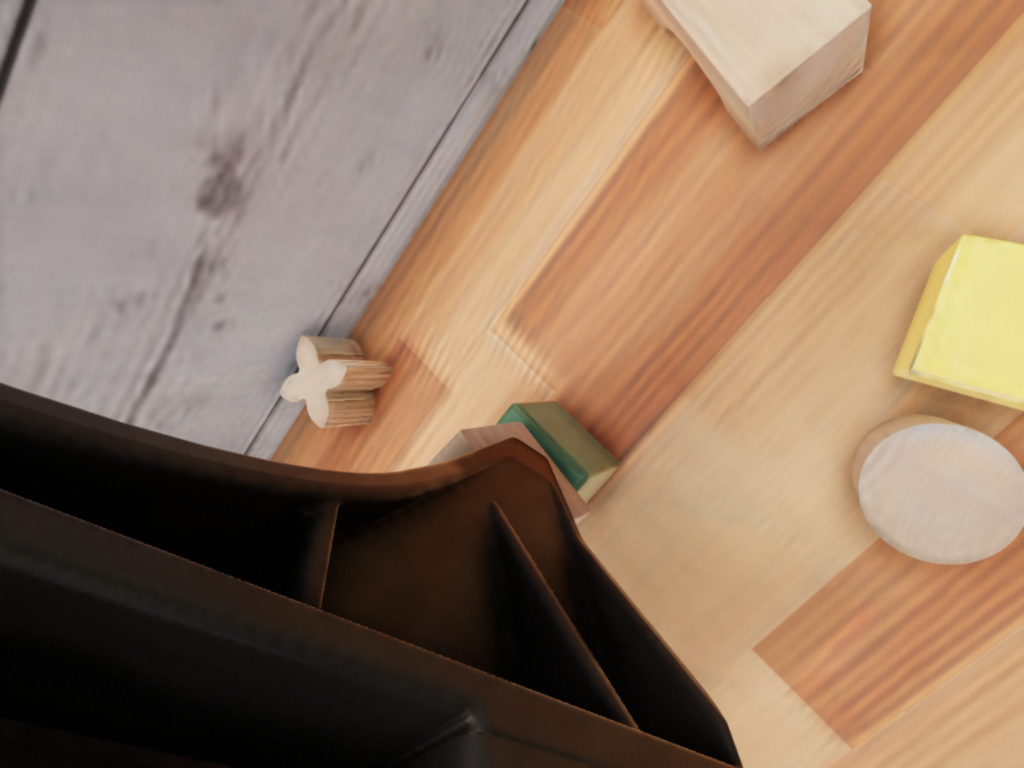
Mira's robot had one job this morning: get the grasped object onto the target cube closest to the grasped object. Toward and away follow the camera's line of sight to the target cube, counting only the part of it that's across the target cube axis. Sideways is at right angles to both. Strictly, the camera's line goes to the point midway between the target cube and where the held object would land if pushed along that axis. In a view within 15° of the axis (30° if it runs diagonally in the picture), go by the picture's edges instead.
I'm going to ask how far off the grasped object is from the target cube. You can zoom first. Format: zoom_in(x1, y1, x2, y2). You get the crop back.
zoom_in(420, 310, 740, 630)
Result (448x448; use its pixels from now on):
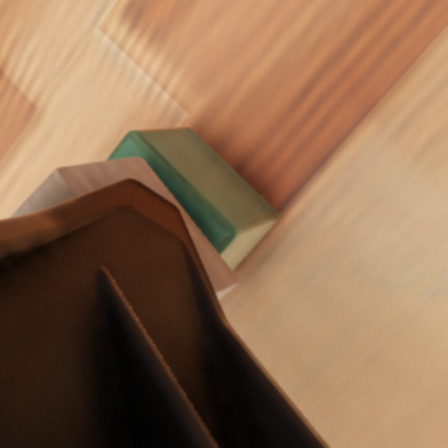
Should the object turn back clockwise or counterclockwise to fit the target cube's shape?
counterclockwise
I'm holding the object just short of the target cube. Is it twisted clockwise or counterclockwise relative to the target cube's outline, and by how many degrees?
Clockwise, 6 degrees.
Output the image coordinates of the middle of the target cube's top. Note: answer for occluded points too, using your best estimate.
(137, 231)
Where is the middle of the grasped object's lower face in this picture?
(137, 265)
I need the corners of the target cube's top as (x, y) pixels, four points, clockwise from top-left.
(129, 126), (237, 234), (146, 337), (48, 229)
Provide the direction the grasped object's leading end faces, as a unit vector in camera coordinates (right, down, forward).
[0.48, -0.01, 0.88]
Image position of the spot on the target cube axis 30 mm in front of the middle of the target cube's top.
(54, 258)
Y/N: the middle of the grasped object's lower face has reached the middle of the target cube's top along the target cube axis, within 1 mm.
No
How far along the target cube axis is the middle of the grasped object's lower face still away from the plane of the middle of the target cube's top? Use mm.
5.6 mm
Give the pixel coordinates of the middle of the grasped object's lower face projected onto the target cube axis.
(124, 236)
